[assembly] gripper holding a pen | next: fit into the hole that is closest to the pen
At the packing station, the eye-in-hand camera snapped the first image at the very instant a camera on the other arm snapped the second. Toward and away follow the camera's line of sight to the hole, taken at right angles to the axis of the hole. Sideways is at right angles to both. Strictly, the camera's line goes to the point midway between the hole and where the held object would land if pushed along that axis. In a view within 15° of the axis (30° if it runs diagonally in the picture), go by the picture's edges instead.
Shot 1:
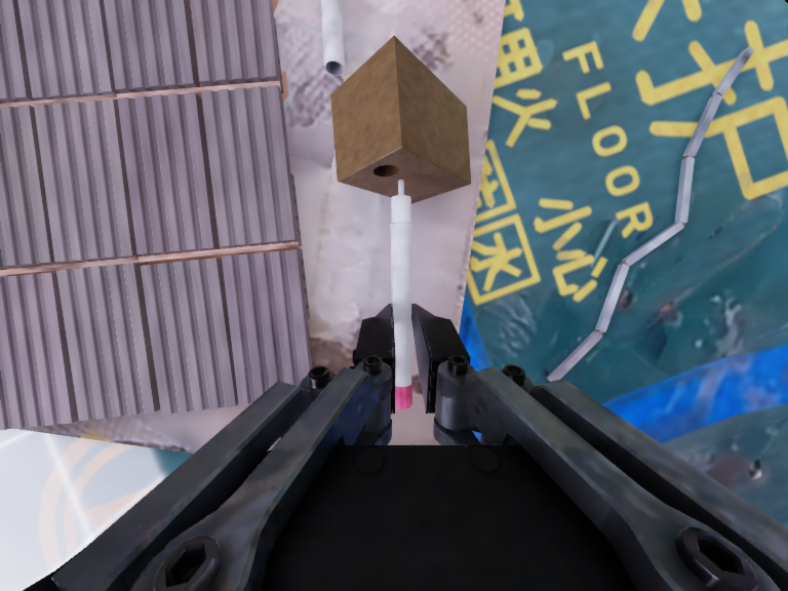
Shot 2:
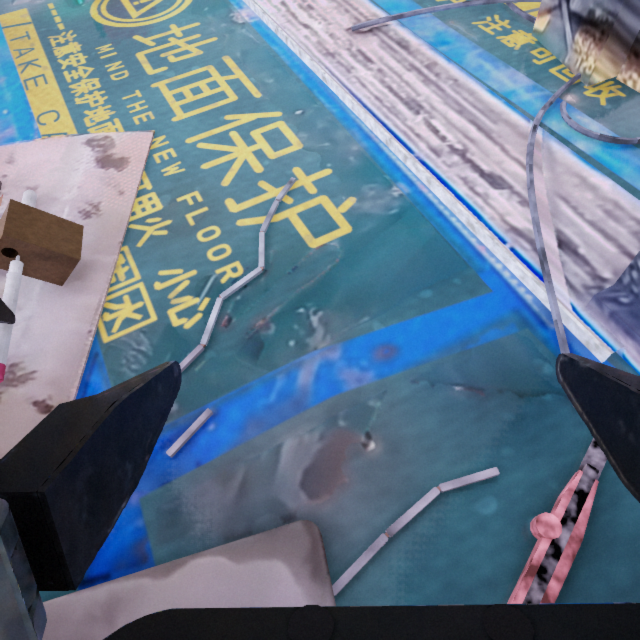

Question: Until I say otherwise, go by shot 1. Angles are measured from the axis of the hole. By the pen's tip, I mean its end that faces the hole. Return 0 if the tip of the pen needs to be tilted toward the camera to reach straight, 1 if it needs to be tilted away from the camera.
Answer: 1
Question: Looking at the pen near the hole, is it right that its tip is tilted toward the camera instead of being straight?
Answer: Yes
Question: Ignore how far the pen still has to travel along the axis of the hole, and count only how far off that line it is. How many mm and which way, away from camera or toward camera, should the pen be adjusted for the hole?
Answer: 2 mm toward the camera.
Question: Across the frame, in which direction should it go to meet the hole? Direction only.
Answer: left
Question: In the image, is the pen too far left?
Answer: No
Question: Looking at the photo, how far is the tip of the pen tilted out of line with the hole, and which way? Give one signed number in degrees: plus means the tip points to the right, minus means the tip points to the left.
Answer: 3.7°
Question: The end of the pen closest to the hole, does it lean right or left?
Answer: It leans right.
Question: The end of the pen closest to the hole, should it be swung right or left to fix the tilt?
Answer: It should be swung left.
